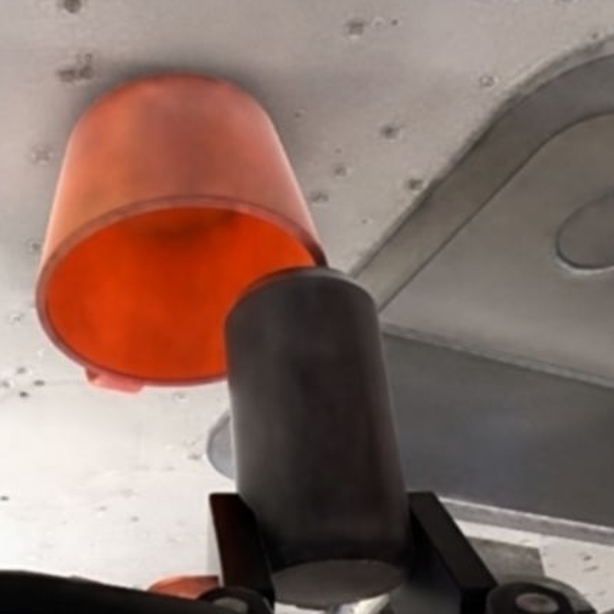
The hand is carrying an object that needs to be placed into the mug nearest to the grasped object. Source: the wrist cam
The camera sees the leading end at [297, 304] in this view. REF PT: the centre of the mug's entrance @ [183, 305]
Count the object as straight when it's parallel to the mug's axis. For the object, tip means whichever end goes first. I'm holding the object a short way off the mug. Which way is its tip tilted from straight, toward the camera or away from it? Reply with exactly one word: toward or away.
toward
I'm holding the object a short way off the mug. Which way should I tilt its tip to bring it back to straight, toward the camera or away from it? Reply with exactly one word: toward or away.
away
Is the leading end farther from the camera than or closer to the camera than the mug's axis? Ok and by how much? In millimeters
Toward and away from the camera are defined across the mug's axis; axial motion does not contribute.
4 mm closer
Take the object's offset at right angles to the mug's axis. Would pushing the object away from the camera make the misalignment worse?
No
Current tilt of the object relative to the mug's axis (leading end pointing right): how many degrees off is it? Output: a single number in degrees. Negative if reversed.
1
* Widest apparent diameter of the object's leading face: 136 px
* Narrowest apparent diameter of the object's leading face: 76 px
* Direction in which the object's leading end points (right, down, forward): [-0.03, -0.91, 0.42]
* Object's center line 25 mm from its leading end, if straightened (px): [313, 418]
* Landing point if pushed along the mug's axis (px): [294, 279]
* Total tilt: 4°
